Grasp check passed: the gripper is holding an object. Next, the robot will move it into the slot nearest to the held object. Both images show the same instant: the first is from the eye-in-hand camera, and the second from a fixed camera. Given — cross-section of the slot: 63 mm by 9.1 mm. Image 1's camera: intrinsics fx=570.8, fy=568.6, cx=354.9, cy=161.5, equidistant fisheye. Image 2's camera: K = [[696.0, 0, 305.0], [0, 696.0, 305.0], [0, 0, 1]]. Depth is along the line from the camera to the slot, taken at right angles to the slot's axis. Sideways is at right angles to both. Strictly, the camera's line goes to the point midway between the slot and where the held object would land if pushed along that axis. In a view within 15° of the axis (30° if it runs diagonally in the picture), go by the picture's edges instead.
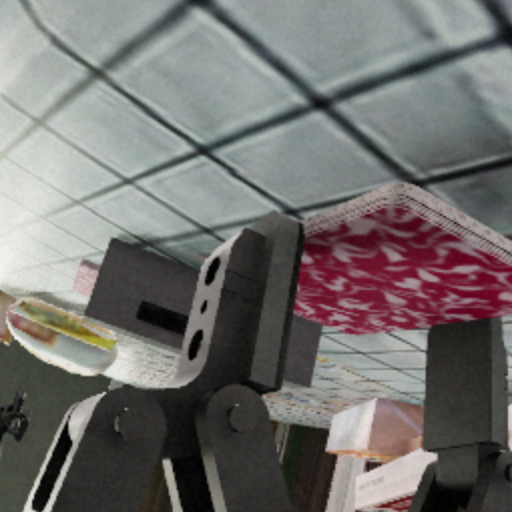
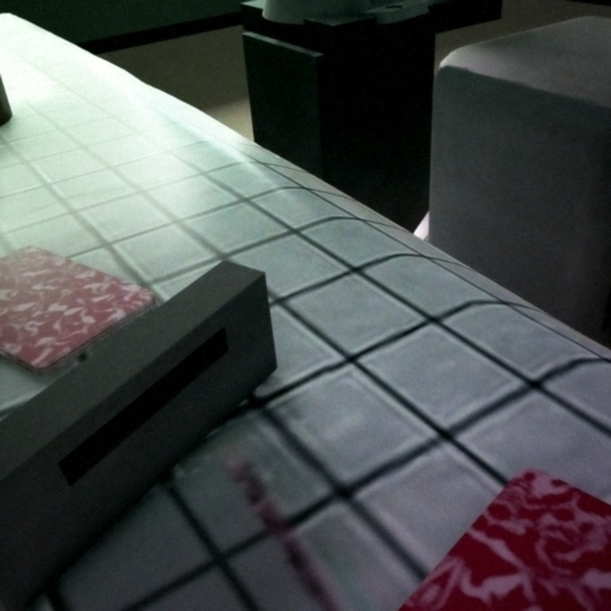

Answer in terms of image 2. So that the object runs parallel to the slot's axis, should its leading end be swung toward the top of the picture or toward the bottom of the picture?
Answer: down
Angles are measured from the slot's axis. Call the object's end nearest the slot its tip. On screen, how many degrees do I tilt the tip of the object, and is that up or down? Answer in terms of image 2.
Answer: 7°, down
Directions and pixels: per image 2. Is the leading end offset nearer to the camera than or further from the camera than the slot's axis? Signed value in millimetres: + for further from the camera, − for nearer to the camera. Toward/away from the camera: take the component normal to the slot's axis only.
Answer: -2.5
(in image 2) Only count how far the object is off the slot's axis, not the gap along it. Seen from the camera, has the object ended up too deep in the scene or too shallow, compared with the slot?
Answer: Too shallow
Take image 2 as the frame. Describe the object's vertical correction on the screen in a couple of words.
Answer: Move it up
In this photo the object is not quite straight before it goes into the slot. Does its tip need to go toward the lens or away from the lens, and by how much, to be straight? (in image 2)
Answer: Toward the lens, 7°
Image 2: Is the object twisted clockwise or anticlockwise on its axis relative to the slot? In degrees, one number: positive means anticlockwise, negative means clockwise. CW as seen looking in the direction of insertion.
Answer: 0
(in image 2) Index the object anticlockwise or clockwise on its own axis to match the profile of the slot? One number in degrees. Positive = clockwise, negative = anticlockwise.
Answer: 0
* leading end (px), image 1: (280, 301)
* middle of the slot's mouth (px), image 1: (204, 331)
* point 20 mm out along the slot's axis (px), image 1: (215, 326)
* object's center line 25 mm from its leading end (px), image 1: (325, 292)
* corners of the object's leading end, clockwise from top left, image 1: (204, 262), (352, 322), (350, 334), (200, 276)
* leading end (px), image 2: (454, 551)
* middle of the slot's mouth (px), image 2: (154, 399)
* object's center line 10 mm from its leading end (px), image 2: (497, 578)
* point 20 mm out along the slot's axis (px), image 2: (209, 424)
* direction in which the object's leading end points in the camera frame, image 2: [-0.72, -0.32, 0.62]
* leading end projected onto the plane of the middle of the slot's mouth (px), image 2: (144, 405)
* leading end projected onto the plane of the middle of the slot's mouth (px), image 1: (211, 335)
